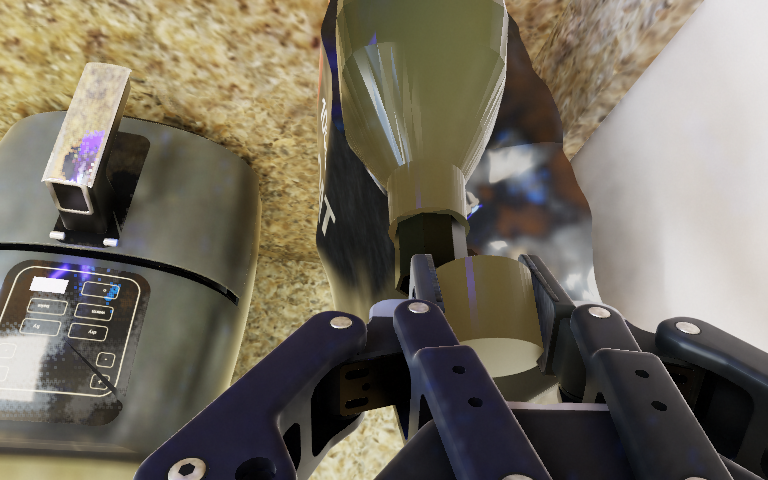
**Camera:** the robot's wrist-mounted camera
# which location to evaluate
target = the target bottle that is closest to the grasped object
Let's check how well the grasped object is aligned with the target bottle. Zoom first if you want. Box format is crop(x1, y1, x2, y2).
crop(320, 120, 640, 440)
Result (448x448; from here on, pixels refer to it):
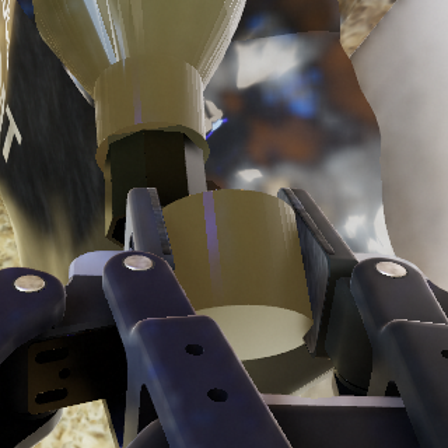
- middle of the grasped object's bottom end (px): (221, 225)
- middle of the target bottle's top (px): (157, 231)
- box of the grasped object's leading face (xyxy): [149, 187, 295, 256]
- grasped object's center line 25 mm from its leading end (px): (233, 333)
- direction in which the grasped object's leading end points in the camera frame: [0.01, -0.83, 0.55]
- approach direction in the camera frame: [-0.01, -0.84, 0.54]
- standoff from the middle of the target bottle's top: 8.5 mm
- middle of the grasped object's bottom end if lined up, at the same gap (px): (159, 261)
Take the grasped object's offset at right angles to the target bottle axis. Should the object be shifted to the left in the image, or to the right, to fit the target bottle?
It should be shifted to the left.
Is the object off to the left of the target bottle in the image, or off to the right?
It's off to the right.
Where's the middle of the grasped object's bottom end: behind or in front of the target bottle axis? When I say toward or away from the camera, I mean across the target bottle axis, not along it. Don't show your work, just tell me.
in front
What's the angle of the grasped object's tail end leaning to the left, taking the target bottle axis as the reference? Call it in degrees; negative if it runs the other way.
1
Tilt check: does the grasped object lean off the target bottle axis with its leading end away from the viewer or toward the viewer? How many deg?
away, 1 degree
